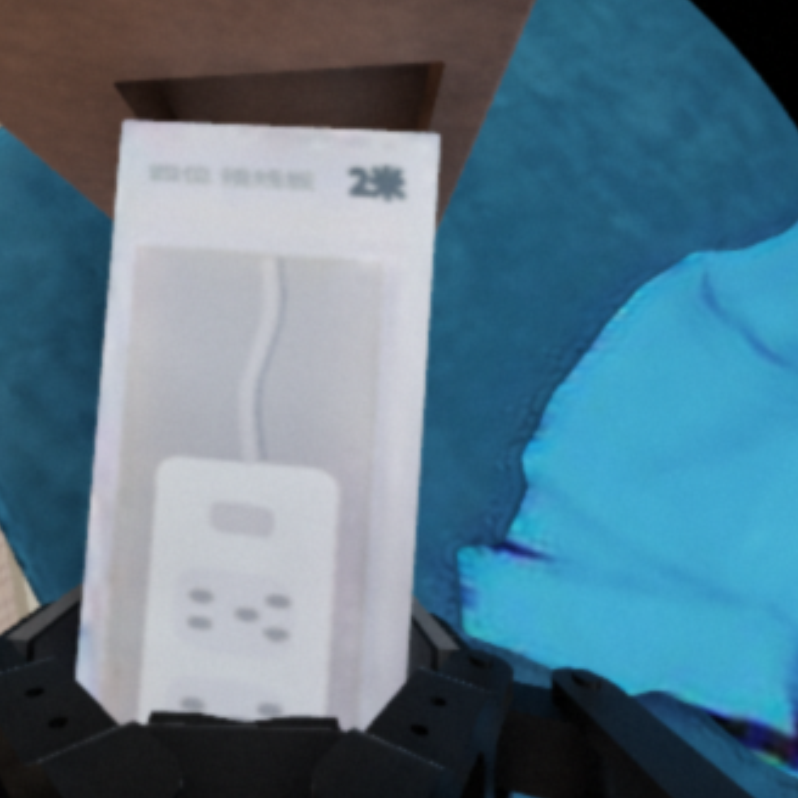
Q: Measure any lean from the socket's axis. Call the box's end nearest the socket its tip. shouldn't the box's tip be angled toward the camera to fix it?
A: no
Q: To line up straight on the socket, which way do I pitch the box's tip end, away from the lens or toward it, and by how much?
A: Away from the lens, 6.3°
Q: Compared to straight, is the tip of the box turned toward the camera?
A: Yes
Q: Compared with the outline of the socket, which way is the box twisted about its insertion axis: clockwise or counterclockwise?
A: It's twisted clockwise.
